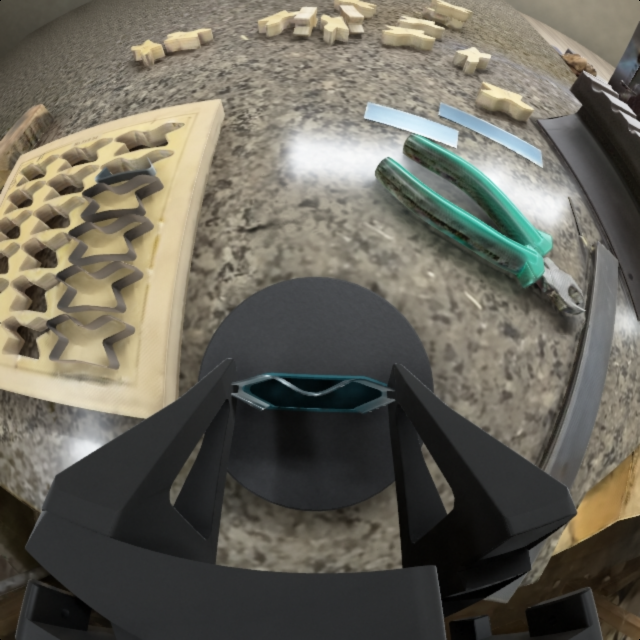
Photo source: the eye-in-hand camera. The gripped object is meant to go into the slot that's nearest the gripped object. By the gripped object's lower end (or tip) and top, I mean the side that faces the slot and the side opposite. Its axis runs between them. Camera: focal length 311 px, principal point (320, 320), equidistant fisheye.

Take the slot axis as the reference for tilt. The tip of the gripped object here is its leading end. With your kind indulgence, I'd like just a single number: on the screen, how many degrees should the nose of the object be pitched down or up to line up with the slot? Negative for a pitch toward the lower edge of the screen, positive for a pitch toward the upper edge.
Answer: -2.8°
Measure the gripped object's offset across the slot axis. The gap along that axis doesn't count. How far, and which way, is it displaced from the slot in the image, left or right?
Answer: 1.5 mm left
